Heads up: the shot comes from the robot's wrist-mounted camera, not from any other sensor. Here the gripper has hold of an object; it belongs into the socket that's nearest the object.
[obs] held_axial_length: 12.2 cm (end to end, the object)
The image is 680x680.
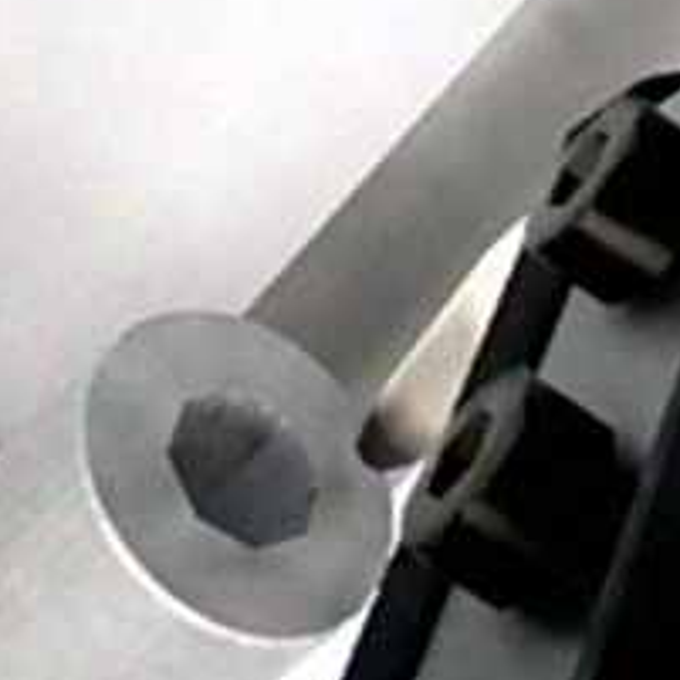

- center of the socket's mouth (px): [245, 467]
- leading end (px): [375, 451]
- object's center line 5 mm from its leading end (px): [427, 404]
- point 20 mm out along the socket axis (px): [469, 267]
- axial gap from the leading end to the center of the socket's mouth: 1 mm
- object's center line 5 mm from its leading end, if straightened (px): [428, 405]
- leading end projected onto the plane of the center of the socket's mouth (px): [360, 464]

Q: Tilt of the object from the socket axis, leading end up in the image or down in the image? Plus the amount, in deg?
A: 1° down

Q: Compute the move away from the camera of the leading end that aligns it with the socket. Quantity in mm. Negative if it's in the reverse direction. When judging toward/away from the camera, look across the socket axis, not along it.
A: -7
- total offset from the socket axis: 8 mm
